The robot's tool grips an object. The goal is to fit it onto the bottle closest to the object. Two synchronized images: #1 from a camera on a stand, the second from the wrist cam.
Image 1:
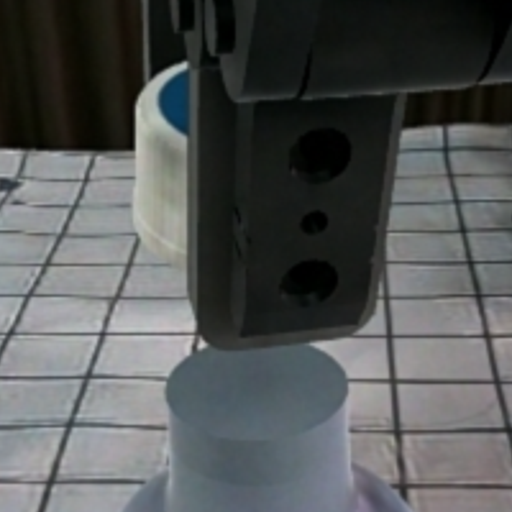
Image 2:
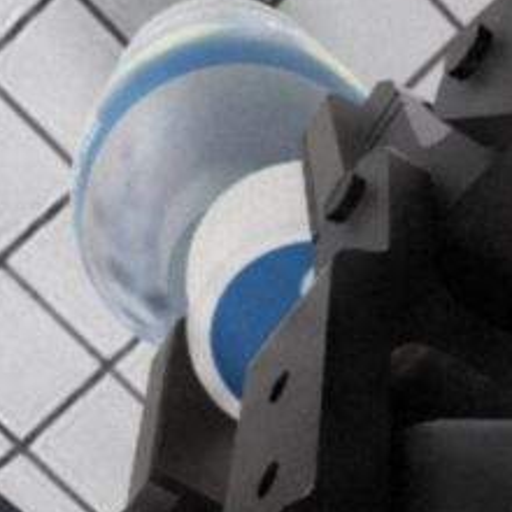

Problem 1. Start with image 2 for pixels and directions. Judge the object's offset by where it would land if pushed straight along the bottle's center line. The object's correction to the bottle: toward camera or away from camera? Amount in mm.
Away from camera, 5.3 mm.
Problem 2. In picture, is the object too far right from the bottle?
Yes
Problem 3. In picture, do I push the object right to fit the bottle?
No
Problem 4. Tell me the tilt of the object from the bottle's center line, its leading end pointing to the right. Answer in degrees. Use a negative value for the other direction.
4
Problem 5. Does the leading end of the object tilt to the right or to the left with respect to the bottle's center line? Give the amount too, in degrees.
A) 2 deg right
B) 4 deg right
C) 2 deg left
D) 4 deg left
B
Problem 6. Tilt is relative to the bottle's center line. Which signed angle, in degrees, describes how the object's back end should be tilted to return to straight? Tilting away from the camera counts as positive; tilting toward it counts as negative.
-9°
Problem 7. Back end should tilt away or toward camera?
toward
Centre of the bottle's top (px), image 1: (256, 384)
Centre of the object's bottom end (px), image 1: (249, 216)
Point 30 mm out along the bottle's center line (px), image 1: (248, 182)
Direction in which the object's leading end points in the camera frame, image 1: [-0.05, 0.78, 0.62]
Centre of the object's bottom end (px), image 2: (307, 272)
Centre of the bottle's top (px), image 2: (251, 279)
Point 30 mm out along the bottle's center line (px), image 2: (263, 348)
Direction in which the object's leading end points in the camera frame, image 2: [-0.01, -0.35, 0.94]
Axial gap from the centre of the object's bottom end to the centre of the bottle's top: 20.9 mm
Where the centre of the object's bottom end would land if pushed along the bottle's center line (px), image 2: (294, 232)
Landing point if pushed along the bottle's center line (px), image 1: (254, 347)
